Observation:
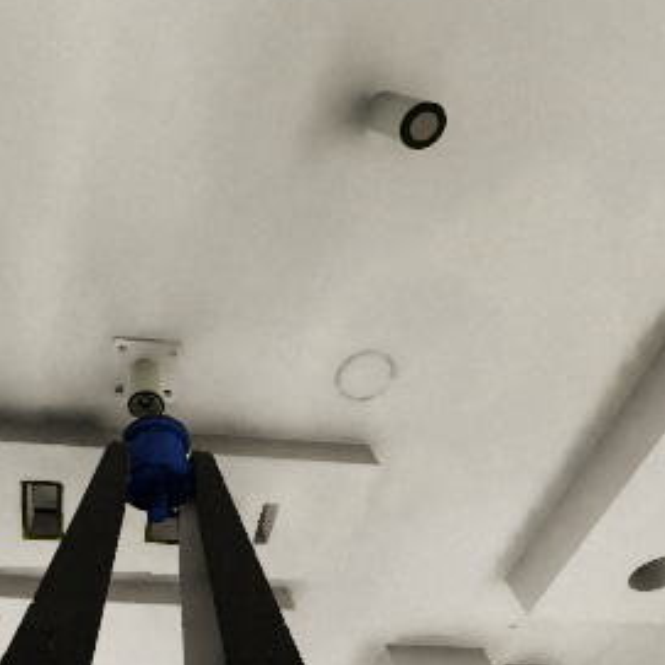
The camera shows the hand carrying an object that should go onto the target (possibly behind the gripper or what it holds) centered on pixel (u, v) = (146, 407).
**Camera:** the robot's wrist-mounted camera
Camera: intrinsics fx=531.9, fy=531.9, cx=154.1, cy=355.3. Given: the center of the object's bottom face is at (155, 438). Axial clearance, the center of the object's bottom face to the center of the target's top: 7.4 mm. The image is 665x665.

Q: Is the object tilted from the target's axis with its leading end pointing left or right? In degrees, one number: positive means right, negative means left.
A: 0
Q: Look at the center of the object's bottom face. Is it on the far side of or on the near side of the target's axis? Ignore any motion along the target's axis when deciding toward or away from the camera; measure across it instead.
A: Far side
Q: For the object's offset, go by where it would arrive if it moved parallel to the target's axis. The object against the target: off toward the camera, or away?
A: away
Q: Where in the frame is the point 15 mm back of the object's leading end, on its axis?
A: (156, 487)
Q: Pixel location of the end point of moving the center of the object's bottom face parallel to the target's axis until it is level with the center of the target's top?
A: (154, 417)
